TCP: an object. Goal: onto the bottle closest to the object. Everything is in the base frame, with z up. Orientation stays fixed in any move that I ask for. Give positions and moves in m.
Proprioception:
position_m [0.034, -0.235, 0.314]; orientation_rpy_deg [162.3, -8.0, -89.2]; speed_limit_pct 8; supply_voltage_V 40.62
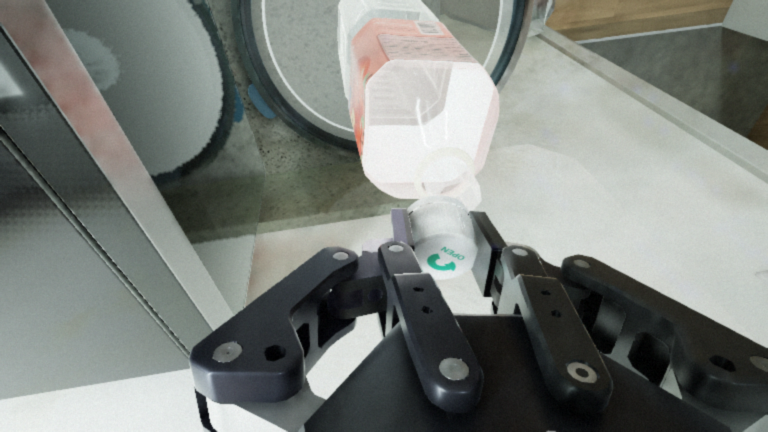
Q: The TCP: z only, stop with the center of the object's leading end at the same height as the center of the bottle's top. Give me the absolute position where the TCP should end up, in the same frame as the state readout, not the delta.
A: [0.034, -0.235, 0.304]
